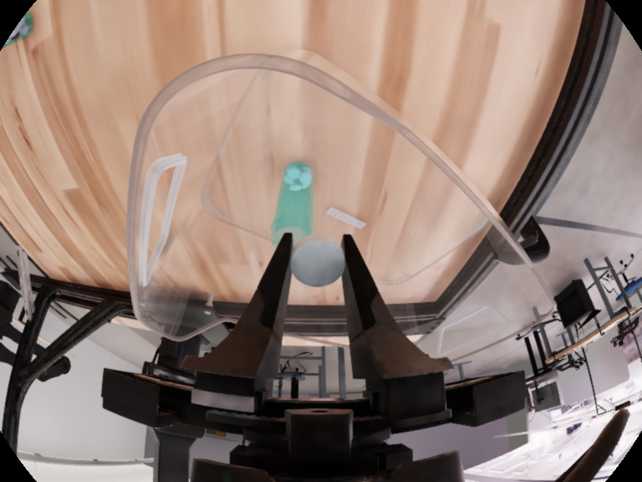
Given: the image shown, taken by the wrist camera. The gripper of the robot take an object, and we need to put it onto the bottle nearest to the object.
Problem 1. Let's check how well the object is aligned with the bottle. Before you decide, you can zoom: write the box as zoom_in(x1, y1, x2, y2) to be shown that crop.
zoom_in(240, 200, 380, 340)
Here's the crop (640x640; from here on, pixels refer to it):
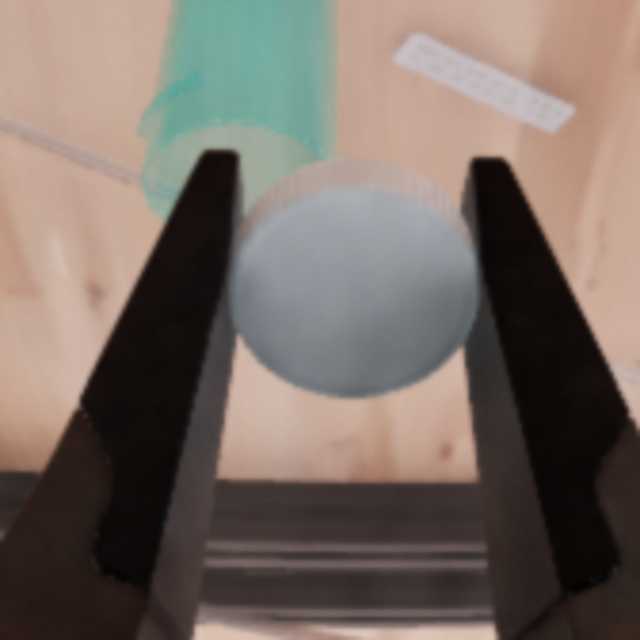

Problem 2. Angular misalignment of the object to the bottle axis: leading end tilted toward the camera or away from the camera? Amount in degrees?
23 degrees away

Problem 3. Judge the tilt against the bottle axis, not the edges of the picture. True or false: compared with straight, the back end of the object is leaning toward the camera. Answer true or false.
true

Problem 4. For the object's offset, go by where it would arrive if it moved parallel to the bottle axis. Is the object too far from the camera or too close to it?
Too close to the camera, by 1.0 mm.

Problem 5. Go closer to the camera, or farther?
Farther.

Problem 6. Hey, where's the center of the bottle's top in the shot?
(239, 188)

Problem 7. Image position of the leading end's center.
(353, 266)

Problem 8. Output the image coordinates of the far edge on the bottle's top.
(240, 250)

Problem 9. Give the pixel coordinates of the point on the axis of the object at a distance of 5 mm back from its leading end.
(353, 291)

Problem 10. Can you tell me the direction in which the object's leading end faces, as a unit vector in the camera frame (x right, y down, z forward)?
[-0.02, -0.45, 0.89]

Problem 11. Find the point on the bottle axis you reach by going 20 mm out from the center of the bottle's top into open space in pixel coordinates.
(228, 336)

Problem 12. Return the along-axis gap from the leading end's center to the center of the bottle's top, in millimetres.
11.1

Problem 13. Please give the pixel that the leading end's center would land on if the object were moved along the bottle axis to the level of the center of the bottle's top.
(352, 187)
